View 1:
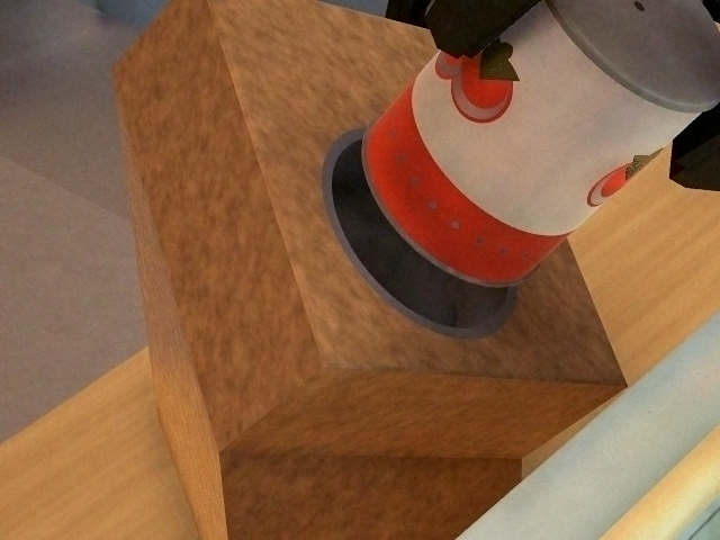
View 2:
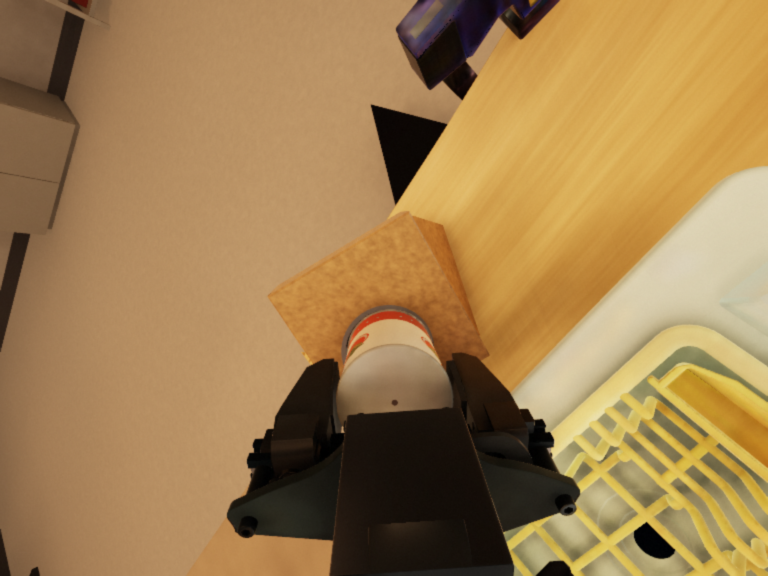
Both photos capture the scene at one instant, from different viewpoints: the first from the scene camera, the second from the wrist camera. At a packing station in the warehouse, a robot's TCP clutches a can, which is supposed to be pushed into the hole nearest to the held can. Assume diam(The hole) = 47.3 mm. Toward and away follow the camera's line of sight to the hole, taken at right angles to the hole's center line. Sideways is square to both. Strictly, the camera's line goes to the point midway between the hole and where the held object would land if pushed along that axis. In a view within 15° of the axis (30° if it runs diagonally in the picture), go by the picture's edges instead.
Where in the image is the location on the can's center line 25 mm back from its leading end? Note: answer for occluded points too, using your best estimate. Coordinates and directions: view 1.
[527, 121]

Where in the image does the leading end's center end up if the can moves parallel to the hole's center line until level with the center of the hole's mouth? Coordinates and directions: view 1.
[424, 220]

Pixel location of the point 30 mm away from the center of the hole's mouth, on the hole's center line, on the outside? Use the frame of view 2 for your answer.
[394, 371]

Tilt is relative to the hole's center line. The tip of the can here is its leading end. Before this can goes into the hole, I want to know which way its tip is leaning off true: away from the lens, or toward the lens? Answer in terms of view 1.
Away from the lens

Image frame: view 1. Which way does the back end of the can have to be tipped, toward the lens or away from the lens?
Away from the lens

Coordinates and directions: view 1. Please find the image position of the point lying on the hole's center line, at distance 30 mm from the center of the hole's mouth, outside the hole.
[517, 149]

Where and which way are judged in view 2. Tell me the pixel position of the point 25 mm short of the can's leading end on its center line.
[391, 368]

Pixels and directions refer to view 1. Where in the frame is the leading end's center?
[454, 195]

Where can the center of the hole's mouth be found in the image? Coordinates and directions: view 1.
[422, 230]

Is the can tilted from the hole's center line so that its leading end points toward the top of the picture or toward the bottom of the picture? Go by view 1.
down

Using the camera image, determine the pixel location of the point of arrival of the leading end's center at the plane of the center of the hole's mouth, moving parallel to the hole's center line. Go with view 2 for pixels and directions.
[388, 345]

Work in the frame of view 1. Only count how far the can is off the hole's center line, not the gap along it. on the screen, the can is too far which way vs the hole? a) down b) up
b

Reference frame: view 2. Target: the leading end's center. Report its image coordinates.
[390, 351]

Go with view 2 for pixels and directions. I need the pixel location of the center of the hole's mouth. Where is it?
[388, 350]

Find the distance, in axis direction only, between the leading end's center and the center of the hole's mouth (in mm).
9.9

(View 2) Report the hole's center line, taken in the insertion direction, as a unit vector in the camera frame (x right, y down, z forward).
[-0.09, -0.18, 0.98]

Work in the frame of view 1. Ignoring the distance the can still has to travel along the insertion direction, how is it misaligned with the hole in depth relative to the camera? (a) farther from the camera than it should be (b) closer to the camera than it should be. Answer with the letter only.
a

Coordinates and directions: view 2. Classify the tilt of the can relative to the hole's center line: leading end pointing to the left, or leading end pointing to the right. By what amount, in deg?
4° right

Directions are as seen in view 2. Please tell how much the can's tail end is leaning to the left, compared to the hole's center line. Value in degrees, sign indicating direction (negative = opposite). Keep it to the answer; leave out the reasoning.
4

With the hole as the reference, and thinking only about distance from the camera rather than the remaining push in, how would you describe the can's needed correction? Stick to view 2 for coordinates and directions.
Further from the camera

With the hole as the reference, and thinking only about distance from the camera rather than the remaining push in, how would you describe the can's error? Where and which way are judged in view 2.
Closer to the camera than the target
